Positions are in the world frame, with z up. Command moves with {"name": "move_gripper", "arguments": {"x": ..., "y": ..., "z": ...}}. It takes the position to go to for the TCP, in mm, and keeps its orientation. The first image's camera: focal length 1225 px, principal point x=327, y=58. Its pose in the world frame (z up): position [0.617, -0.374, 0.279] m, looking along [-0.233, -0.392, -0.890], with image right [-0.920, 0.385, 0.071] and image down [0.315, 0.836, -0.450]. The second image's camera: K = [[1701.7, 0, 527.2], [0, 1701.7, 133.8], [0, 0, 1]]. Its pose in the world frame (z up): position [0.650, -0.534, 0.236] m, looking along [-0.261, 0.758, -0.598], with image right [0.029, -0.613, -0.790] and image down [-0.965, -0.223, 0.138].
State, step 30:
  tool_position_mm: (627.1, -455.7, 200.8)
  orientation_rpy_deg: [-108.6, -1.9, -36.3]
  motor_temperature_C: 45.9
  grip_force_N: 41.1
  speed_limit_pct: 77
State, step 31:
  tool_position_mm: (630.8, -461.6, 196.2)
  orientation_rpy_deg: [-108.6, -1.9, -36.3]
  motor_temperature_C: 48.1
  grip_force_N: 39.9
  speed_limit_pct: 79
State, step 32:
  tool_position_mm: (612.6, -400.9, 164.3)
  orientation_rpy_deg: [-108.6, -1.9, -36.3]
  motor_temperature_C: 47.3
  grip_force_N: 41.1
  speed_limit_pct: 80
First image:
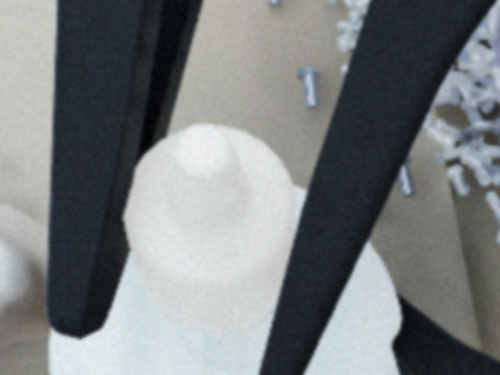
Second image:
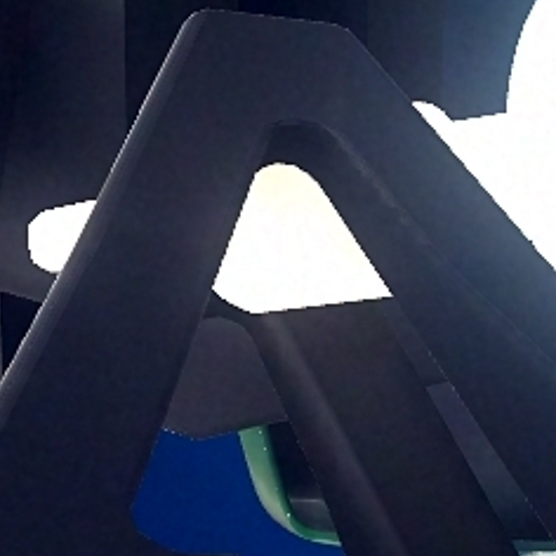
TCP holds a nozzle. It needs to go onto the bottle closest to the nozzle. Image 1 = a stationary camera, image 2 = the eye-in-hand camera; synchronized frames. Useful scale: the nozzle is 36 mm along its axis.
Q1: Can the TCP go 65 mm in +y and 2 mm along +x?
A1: {"name": "move_gripper", "arguments": {"x": 614.6, "y": -335.9, "z": 164.3}}
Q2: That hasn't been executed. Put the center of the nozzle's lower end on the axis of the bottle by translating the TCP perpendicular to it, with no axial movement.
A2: {"name": "move_gripper", "arguments": {"x": 611.9, "y": -398.6, "z": 164.3}}
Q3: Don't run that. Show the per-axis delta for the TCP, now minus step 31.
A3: (-18.2, 60.7, -31.9)
